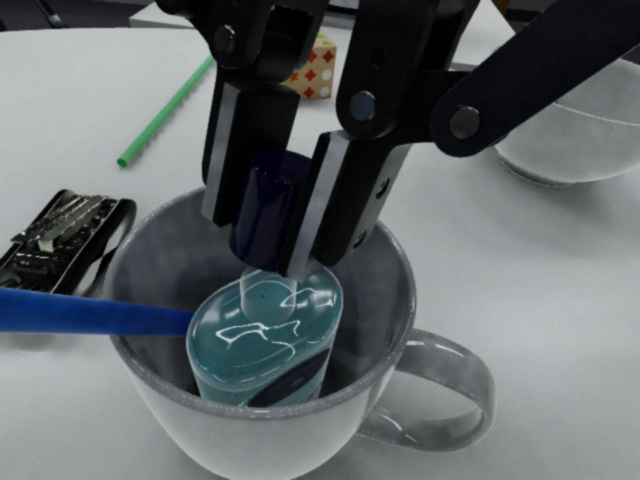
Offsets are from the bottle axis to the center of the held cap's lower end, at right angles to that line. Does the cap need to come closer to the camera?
Yes.
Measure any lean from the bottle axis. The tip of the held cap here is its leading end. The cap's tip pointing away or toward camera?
toward
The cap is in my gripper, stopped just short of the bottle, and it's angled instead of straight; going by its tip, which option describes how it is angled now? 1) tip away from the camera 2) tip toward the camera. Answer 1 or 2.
2
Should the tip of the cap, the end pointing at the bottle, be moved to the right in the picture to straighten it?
Yes
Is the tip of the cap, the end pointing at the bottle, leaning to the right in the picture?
No
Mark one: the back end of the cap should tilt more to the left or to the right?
left
